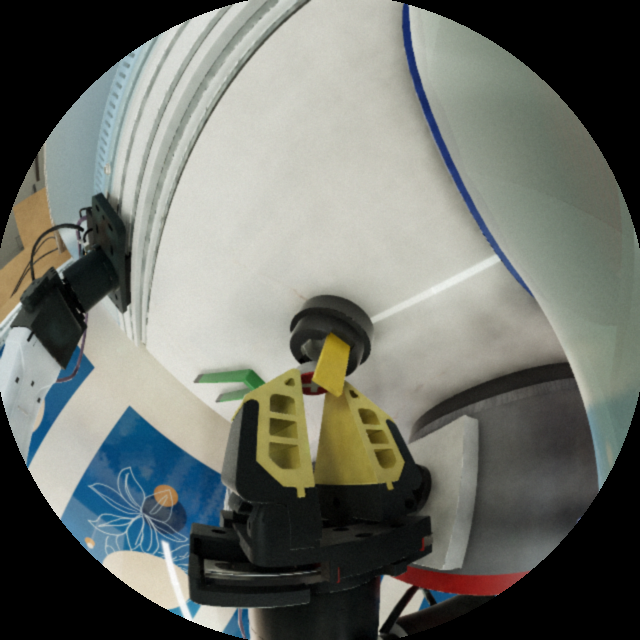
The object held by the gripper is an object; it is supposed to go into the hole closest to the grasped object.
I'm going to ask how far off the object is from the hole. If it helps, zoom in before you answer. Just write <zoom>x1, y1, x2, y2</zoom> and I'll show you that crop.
<zoom>270, 330, 370, 430</zoom>
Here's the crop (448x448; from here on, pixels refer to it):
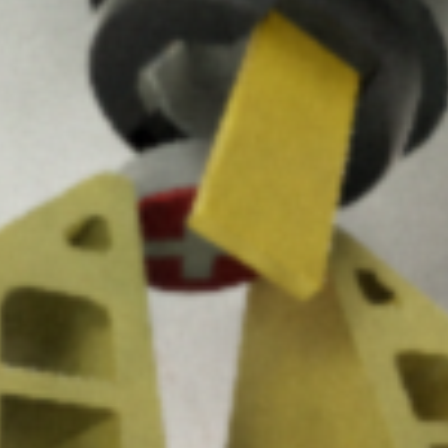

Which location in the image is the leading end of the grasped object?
(194, 194)

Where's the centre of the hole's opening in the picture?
(225, 124)

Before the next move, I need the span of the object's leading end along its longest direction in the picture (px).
178

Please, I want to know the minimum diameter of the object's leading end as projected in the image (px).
105

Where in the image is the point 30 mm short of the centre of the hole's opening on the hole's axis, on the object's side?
(135, 316)

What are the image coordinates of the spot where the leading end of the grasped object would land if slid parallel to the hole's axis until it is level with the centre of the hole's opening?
(226, 127)

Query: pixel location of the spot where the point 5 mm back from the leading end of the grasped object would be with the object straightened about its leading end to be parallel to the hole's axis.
(179, 225)

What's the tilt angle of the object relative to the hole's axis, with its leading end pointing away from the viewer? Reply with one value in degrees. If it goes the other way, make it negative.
8

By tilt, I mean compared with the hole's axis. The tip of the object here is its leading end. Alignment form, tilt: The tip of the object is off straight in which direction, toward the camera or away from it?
The tip is off straight by 8° away from the camera.

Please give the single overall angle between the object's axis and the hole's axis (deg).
25
